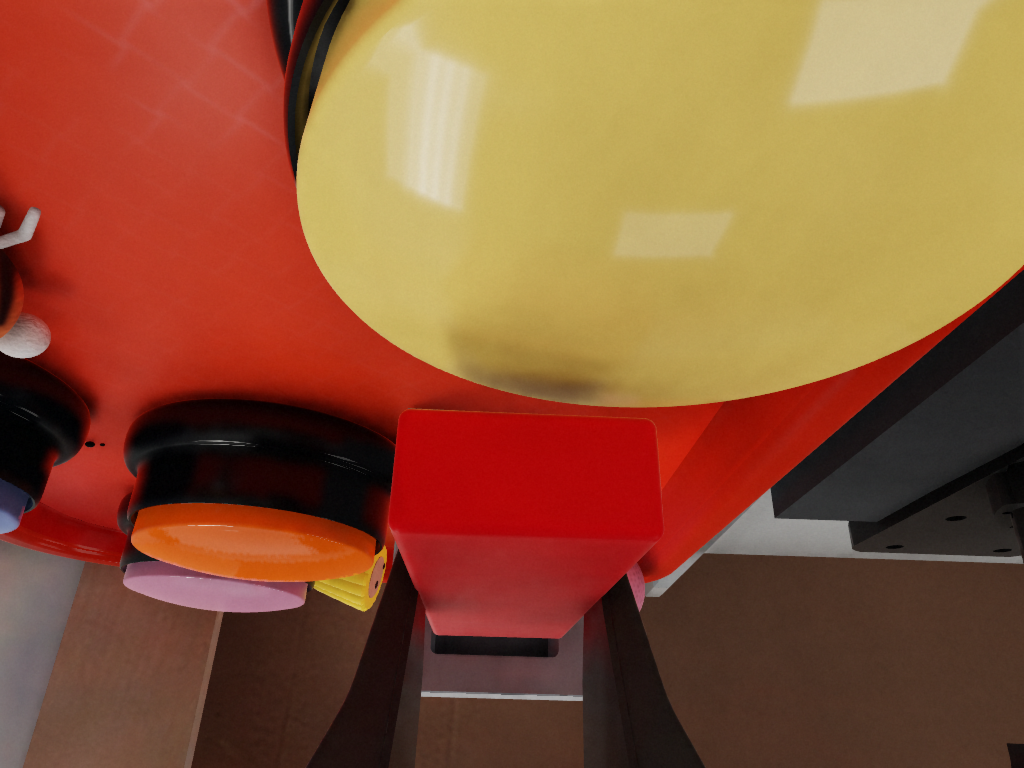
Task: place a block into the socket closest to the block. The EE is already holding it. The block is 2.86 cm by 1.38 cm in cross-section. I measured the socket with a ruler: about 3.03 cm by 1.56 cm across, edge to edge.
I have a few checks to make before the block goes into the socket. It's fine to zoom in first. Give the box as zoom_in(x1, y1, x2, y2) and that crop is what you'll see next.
zoom_in(350, 390, 650, 690)
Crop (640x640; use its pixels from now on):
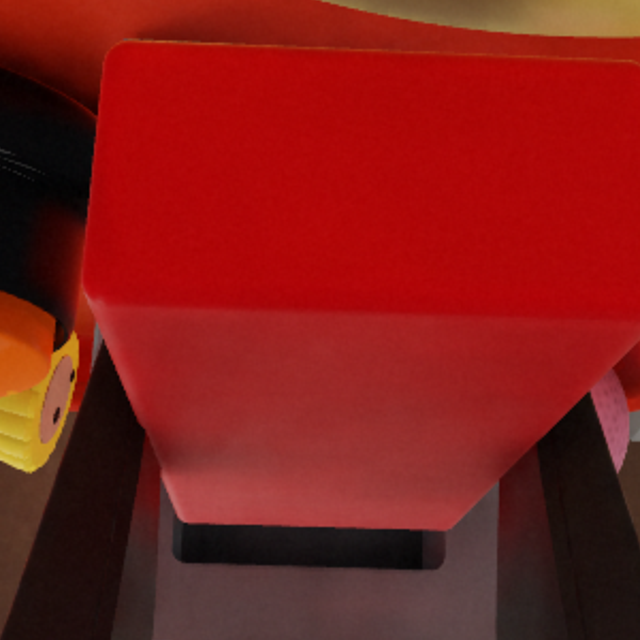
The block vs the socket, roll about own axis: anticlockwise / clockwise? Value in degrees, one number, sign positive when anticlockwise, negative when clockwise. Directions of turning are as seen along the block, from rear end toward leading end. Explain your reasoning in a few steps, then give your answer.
Across its leading end, its midline runs from (180, 453) to (455, 461)
Matched to the socket, that would run from (180, 453) to (455, 462)
So it's rolled about 0°
Answer: 0
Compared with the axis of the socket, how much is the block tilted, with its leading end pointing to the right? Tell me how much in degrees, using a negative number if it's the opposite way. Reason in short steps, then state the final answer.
Leading end at (318, 457)
50 mm back along its center line: (341, 350)
If it were straight, that would be at (348, 352)
The difference has a component of 7.2 px to the left
At about 13.58 px/mm, that's 7.2 / 13.58 = 0.5 mm
Its rear end leans asin(0.5 / 50) = 1° that way, so its leading end points to the right
Answer: 1
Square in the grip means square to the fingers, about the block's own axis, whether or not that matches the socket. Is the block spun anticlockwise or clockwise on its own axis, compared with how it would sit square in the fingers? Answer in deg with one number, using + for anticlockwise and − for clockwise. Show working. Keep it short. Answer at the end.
Across its leading end, its midline runs from (180, 453) to (455, 461)
Square in the fingers, that would run from (180, 454) to (455, 461)
So it's rolled about 0°
Answer: 0
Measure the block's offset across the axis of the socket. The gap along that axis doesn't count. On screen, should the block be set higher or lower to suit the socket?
lower
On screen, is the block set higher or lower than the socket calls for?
higher
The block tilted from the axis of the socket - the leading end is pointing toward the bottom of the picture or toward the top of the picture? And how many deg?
0 deg
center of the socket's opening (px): (310, 492)
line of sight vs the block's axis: 9 deg
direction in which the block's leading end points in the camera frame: [-0.05, 0.44, 0.90]
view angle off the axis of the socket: 8 deg
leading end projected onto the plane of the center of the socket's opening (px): (312, 478)
